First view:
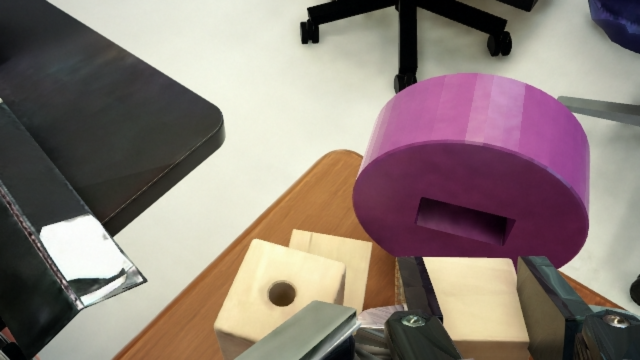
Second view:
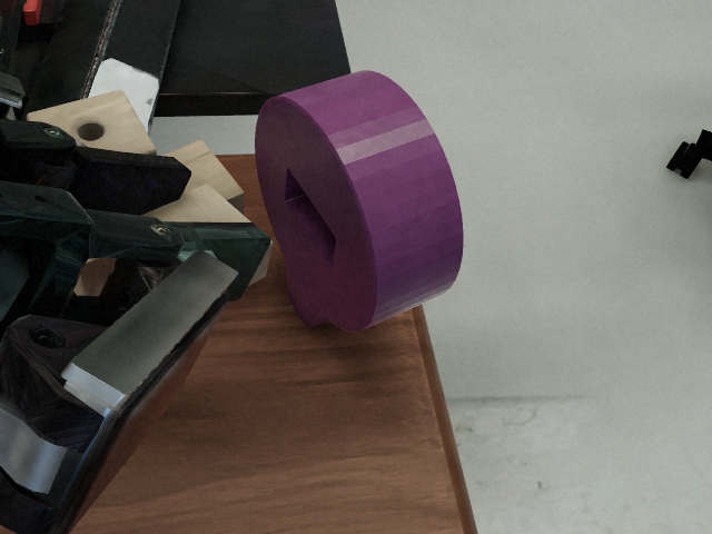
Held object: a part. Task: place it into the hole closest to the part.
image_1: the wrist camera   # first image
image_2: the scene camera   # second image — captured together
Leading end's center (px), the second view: (237, 229)
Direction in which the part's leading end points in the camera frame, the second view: [0.67, -0.41, 0.62]
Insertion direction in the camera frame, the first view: [0.28, -0.75, 0.60]
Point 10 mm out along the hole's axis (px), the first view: (458, 246)
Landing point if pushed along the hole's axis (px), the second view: (311, 202)
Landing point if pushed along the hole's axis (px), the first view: (468, 208)
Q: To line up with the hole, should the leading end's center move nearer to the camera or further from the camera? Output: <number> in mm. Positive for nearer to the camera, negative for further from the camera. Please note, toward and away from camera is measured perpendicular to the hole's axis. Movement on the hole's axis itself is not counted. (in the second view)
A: -6.7
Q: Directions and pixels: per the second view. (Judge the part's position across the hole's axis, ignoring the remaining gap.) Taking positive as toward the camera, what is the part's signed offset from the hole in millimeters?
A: +6.7 mm
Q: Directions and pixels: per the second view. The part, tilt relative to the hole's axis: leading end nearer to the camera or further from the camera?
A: Further
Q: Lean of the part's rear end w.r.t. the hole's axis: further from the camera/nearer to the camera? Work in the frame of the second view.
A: Nearer
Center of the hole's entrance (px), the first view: (463, 221)
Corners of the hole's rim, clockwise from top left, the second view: (287, 166), (336, 238), (331, 270), (284, 200)
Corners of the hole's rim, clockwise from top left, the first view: (421, 196), (516, 219), (503, 246), (413, 224)
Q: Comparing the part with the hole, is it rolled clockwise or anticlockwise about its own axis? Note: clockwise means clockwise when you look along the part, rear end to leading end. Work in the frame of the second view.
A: Anticlockwise
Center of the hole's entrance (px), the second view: (309, 218)
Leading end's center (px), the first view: (457, 272)
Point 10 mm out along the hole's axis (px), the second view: (280, 229)
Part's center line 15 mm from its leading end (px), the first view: (465, 313)
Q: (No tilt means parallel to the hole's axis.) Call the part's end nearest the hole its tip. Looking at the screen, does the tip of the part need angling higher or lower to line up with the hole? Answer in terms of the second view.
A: Lower
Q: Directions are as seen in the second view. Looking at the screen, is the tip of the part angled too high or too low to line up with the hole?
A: Too high
